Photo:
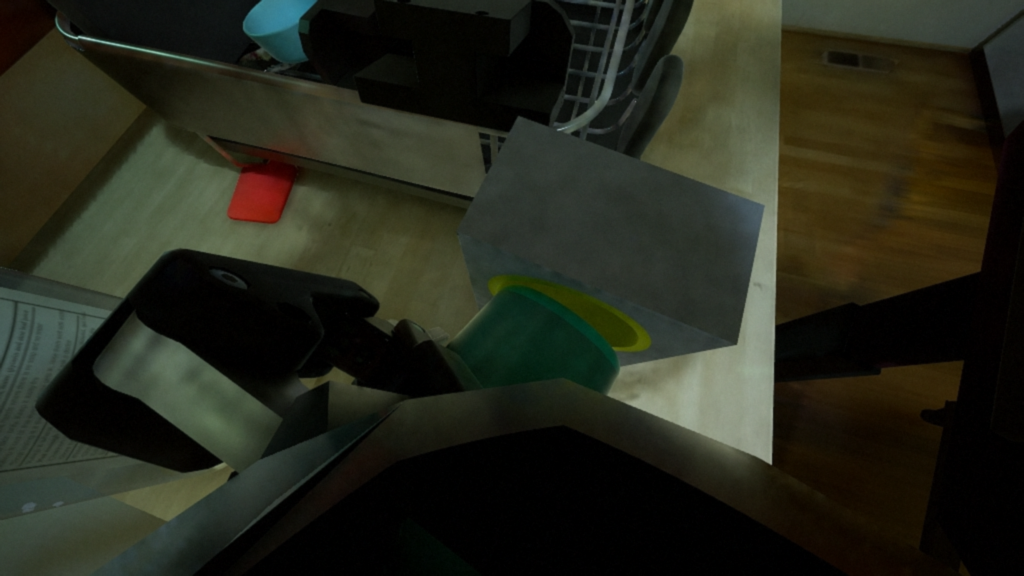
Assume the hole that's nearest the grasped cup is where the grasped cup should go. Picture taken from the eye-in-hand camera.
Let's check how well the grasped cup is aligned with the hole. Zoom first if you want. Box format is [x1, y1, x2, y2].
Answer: [400, 150, 730, 480]
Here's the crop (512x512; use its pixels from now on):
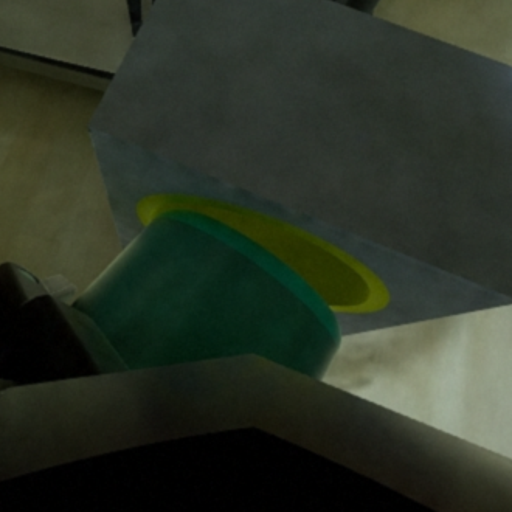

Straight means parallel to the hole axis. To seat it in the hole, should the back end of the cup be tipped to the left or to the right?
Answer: right

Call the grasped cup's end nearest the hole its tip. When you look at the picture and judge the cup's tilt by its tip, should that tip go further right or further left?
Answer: The tip should go further left.

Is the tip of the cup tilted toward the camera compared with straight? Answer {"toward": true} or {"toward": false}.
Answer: {"toward": false}

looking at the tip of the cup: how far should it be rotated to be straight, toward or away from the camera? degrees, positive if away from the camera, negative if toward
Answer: -2°

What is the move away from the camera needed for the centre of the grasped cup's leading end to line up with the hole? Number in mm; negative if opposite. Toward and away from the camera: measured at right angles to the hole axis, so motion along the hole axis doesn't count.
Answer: +7

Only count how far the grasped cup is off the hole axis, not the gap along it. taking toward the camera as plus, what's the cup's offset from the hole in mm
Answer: +7 mm

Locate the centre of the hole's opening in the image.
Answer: [253, 259]

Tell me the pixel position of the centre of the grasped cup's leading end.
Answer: [246, 276]

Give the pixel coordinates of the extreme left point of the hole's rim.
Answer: [151, 219]

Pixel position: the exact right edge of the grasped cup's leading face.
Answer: [339, 341]

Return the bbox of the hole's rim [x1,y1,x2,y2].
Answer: [150, 203, 369, 306]

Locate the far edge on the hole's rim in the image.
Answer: [244, 282]

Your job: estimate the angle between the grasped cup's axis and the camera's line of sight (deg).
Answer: 75°

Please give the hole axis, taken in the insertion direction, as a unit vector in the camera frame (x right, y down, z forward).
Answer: [0.39, -0.87, 0.29]

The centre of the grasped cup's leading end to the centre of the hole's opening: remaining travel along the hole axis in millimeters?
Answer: 8 mm

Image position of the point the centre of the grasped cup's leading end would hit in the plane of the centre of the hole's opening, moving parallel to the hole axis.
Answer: [255, 253]
